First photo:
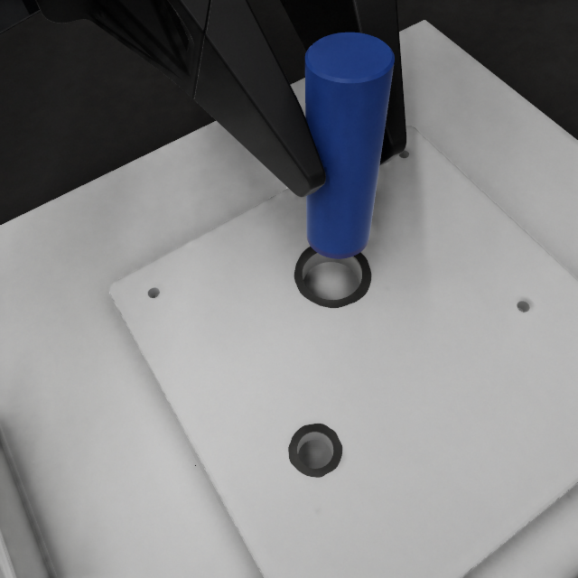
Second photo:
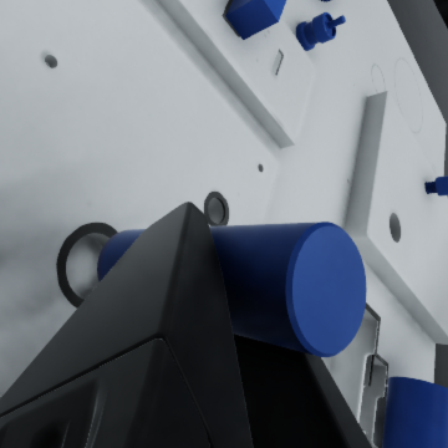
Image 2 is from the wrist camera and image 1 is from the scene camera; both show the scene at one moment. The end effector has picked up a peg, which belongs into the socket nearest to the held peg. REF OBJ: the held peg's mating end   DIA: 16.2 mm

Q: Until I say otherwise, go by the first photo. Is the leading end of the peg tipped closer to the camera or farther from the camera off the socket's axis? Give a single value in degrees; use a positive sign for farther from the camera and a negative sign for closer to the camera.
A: -7
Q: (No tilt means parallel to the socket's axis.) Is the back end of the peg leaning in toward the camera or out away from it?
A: away
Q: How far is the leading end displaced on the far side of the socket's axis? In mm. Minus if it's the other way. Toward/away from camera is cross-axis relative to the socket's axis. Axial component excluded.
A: 1.7
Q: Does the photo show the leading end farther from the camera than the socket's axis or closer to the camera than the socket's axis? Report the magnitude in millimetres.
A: 1.7 mm farther
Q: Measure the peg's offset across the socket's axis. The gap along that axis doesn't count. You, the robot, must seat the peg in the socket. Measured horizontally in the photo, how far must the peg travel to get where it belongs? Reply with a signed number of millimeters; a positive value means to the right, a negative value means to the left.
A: -0.7 mm
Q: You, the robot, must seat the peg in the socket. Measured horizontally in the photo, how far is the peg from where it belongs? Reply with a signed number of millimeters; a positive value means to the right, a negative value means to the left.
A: +0.7 mm
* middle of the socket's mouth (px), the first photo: (332, 273)
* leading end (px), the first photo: (337, 235)
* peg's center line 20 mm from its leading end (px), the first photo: (341, 177)
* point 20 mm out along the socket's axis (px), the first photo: (335, 233)
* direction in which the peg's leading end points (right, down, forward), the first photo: [0.03, 0.58, 0.82]
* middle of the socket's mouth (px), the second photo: (97, 266)
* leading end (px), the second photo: (130, 266)
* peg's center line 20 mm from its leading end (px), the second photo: (185, 272)
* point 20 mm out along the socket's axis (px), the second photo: (146, 266)
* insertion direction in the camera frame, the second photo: [-0.67, 0.13, 0.73]
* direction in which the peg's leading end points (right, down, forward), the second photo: [-0.59, 0.09, 0.81]
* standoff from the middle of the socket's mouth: 16.8 mm
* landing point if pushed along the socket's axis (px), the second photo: (90, 266)
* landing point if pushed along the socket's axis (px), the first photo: (335, 268)
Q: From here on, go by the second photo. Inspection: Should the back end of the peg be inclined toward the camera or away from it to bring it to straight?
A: The back end should be inclined 7° away from the camera.
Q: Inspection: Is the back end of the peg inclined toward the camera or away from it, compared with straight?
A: The back end is inclined 7° toward the camera.
